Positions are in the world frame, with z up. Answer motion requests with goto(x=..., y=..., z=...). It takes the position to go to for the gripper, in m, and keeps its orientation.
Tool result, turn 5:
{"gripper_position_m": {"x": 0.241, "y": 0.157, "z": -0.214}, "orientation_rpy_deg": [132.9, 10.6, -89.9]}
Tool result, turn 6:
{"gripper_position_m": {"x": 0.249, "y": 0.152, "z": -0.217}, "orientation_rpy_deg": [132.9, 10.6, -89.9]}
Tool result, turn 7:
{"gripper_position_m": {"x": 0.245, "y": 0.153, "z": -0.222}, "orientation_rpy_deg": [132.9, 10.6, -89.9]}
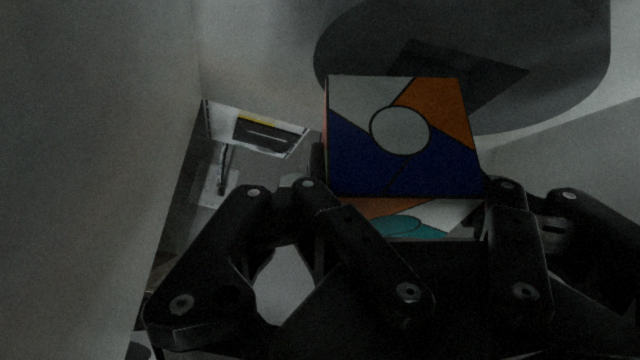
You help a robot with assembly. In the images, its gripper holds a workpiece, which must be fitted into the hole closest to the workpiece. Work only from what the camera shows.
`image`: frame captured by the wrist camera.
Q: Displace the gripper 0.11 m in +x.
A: goto(x=0.355, y=0.153, z=-0.222)
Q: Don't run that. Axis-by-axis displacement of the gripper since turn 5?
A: {"x": 0.004, "y": -0.004, "z": -0.008}
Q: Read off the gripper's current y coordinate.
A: 0.153 m
